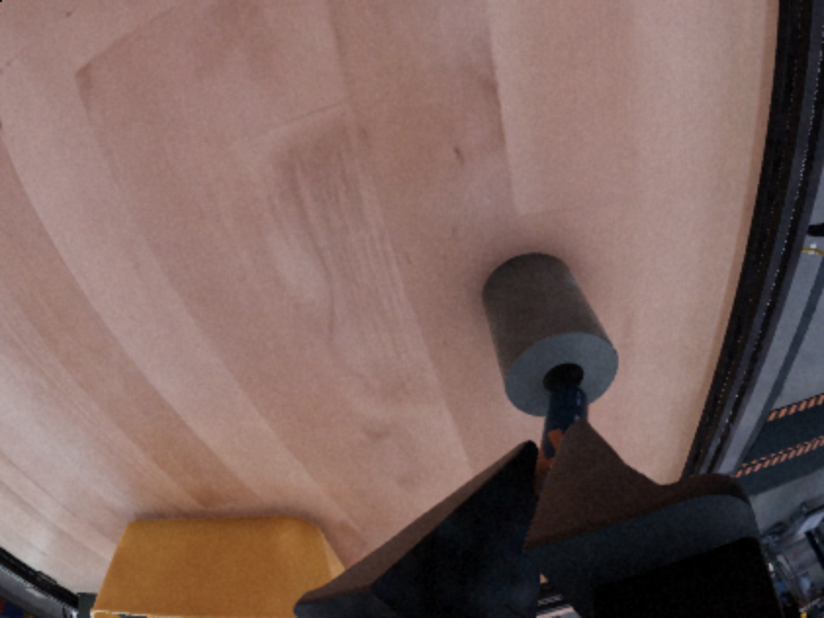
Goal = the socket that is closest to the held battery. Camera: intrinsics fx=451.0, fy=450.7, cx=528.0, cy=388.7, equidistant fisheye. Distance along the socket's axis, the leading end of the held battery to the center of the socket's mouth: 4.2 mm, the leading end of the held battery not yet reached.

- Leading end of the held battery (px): [568, 402]
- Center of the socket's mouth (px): [563, 378]
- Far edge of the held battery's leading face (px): [573, 419]
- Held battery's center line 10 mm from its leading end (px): [567, 415]
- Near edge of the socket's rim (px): [558, 365]
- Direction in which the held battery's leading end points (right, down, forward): [0.13, -0.43, 0.89]
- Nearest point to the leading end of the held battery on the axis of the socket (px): [567, 387]
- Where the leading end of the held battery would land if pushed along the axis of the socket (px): [565, 393]
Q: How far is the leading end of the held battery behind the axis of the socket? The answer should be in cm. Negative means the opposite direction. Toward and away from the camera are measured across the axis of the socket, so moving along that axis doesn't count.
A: 0.79
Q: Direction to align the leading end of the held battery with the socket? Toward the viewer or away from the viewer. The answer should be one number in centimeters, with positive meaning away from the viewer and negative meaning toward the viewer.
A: -0.79
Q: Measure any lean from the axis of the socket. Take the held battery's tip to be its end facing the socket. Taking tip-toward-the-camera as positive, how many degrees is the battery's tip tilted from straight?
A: -27 degrees
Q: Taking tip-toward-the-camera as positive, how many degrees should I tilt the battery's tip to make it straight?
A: 27 degrees
